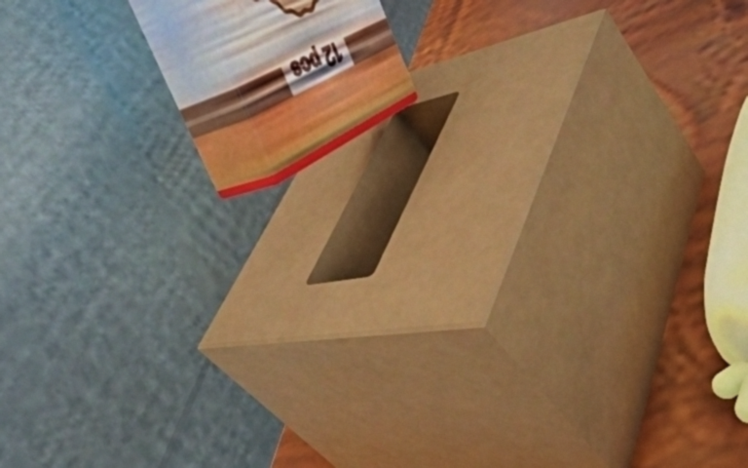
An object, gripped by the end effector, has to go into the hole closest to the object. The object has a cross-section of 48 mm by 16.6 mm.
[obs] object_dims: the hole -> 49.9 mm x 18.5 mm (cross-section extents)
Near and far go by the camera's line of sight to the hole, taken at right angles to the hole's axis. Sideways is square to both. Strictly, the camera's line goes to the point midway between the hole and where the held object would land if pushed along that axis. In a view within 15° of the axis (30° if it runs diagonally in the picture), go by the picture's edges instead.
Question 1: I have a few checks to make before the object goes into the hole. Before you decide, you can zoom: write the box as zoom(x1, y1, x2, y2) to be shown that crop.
zoom(180, 0, 600, 420)
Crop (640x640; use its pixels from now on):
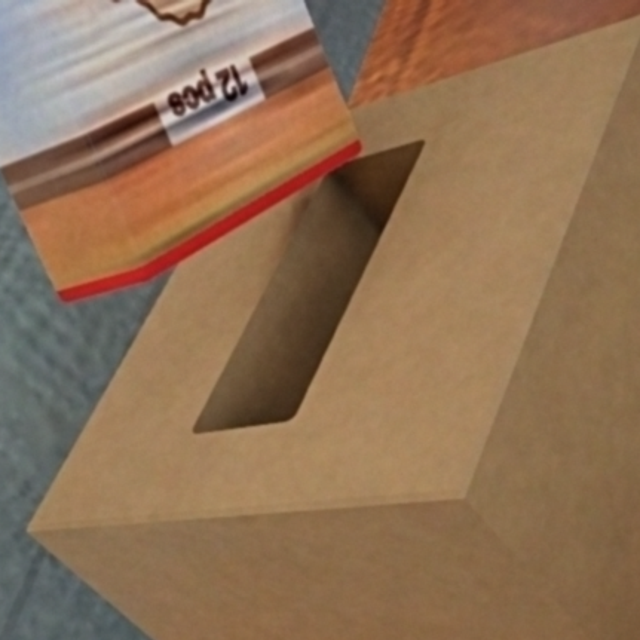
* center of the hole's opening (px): (312, 280)
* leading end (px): (222, 224)
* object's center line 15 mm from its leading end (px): (176, 117)
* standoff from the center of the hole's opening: 12.9 mm
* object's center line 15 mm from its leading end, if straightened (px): (150, 142)
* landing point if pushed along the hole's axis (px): (280, 289)
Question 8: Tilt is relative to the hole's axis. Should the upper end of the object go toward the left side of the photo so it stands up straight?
Yes
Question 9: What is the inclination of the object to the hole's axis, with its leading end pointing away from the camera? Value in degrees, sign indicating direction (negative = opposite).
-17
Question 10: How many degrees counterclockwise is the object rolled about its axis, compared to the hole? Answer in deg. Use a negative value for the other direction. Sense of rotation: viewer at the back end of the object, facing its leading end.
+1
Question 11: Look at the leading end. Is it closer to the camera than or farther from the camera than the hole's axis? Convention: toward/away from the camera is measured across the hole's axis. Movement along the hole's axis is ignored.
farther
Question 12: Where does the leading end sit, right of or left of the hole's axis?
left
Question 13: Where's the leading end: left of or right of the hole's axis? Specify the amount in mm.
4.0 mm left
